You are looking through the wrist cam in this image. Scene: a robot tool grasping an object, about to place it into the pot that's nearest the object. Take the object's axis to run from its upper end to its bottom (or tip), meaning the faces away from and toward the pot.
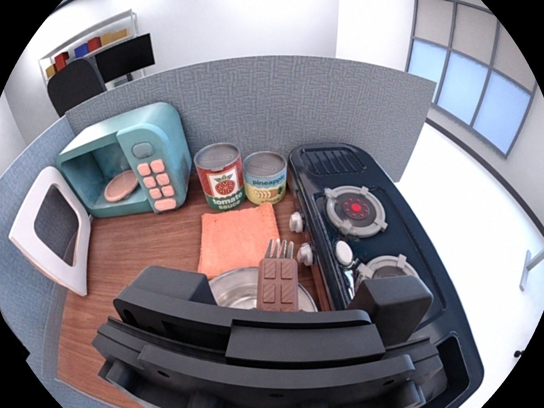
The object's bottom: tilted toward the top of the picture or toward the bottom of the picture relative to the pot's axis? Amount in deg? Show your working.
Bottom at (277, 297)
10 mm back along its center line: (277, 293)
If it were straight, that would be at (277, 293)
The difference has a component of 0.1 px toward the bottom of the picture
At about 1.17 px/mm, that's 0.1 / 1.17 = 0.1 mm
Its upper end leans asin(0.1 / 10) = 1° that way, so its bottom points toward the top of the picture
=> 1° up

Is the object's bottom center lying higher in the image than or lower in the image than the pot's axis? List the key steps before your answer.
Bottom at (277, 297), pot at (251, 325)
Gap along the axis ≈ 13.2 mm
Pushed straight in, it lands at (277, 301)
Its miss has a component of 25.0 px toward the top of the picture
Scale that way ≈ 1.07 px/mm
Offset = 25.0 / 1.07 = 23.4 mm
=> higher
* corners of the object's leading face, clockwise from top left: (259, 261), (296, 262), (298, 335), (254, 335)
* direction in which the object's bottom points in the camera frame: [-0.01, 0.67, 0.74]
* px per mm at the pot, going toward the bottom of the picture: 1.1
